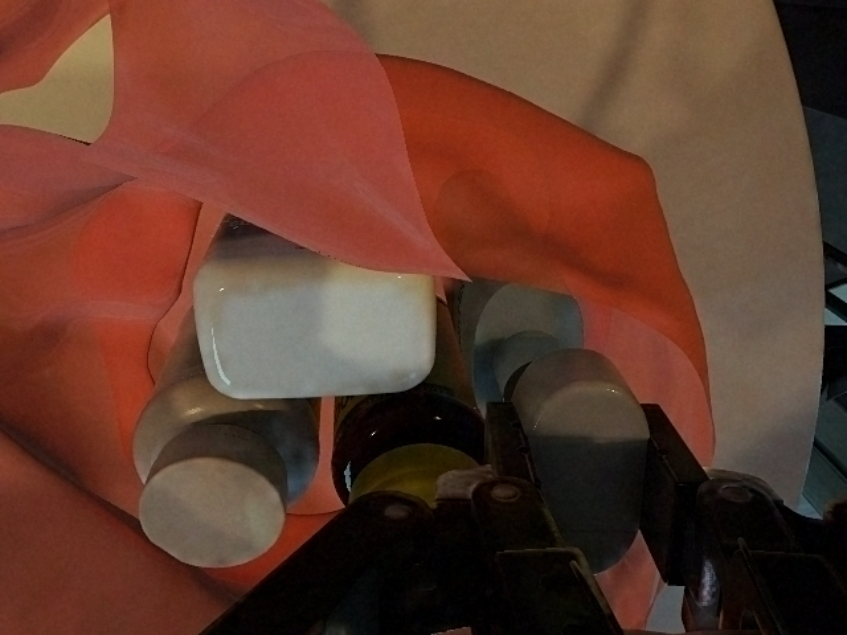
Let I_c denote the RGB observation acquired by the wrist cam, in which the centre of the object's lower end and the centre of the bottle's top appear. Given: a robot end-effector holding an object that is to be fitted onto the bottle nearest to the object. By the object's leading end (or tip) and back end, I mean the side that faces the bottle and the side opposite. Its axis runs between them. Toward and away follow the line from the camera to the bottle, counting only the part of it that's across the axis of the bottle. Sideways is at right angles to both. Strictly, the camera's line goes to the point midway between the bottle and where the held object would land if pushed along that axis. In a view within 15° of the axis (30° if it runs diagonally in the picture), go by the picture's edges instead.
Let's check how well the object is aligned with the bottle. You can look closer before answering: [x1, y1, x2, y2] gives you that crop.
[390, 300, 690, 600]
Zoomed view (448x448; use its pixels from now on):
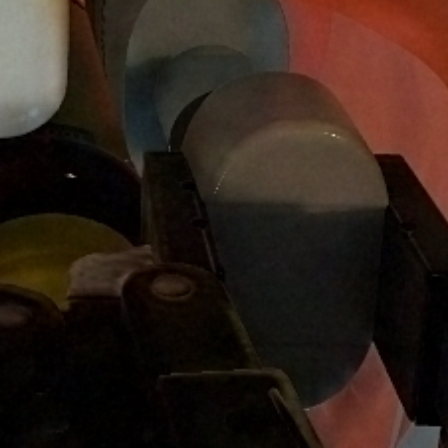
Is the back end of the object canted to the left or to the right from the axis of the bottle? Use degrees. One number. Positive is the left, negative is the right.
+1
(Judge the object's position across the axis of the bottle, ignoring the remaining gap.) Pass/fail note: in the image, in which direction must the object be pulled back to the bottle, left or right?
Left
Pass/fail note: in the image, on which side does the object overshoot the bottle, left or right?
Right
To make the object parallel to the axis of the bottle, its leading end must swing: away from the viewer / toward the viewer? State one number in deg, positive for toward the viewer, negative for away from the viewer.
+11
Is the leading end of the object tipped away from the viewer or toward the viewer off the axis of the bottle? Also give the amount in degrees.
11° away
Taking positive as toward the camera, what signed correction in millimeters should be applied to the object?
+10.5 mm
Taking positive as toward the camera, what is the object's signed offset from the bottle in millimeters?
-10.5 mm
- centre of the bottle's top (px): (226, 137)
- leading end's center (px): (262, 208)
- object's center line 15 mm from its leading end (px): (281, 256)
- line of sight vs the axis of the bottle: 36°
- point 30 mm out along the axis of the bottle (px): (278, 260)
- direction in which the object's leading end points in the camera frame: [0.01, -0.29, 0.96]
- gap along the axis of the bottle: 6.3 mm
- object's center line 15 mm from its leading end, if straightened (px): (290, 271)
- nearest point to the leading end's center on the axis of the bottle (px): (236, 159)
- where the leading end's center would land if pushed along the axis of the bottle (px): (252, 184)
